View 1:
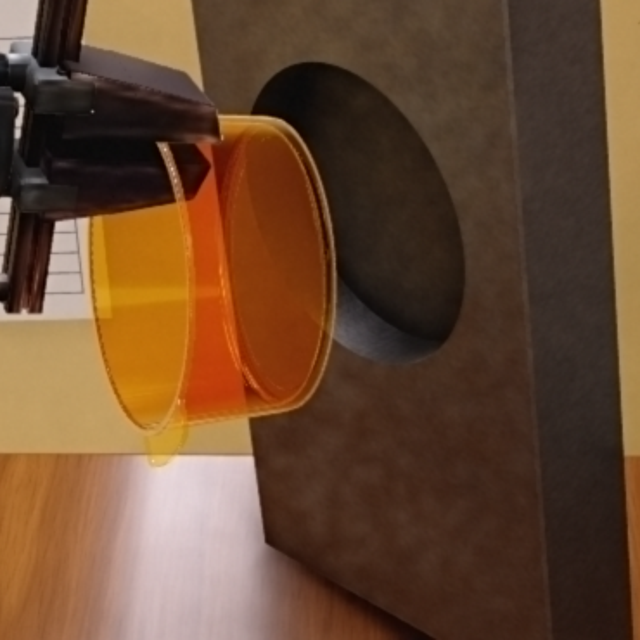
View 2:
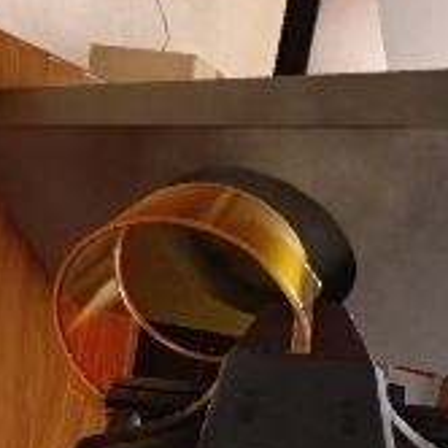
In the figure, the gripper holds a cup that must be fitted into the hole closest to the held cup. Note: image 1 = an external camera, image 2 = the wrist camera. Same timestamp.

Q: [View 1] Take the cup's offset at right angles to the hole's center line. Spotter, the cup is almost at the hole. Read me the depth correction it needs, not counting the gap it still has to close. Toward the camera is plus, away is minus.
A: +8.9 mm
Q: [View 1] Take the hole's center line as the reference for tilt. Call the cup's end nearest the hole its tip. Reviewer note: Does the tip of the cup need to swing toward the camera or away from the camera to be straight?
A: The tip needs to swing 10.2° away from the camera.
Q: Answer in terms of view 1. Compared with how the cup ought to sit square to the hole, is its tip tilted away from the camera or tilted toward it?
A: Toward it
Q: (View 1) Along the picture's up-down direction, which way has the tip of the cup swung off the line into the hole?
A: Downward
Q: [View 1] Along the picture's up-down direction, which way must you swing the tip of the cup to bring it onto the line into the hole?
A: Upward
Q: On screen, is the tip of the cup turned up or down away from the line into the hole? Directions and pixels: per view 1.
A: down
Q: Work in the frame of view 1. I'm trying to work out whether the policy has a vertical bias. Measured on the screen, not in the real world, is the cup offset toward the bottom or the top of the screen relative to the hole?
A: Bottom
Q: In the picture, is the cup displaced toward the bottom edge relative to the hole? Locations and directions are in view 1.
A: Yes
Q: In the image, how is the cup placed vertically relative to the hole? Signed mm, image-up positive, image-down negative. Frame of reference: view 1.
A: -3.5 mm
